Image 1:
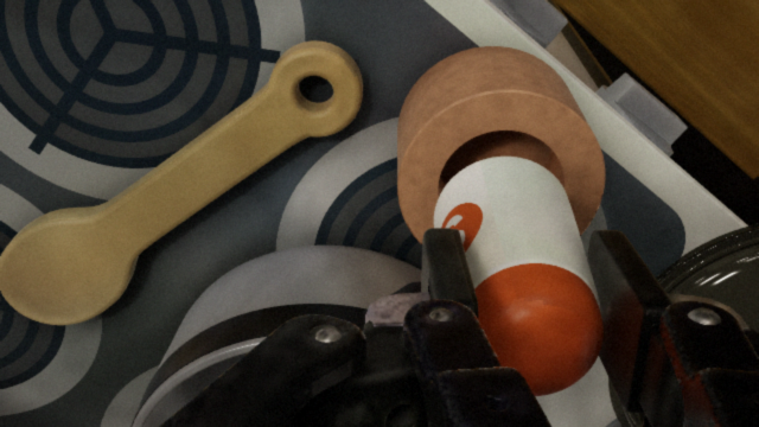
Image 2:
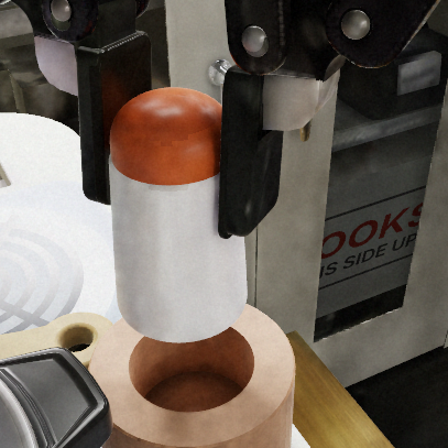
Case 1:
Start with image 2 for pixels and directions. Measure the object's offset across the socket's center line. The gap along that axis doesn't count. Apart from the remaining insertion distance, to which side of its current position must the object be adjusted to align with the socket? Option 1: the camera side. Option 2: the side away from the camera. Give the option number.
1

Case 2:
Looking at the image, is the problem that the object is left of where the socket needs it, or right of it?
It's left of it.

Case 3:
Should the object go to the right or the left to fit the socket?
It should go to the right.

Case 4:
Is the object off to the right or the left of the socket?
It's off to the left.
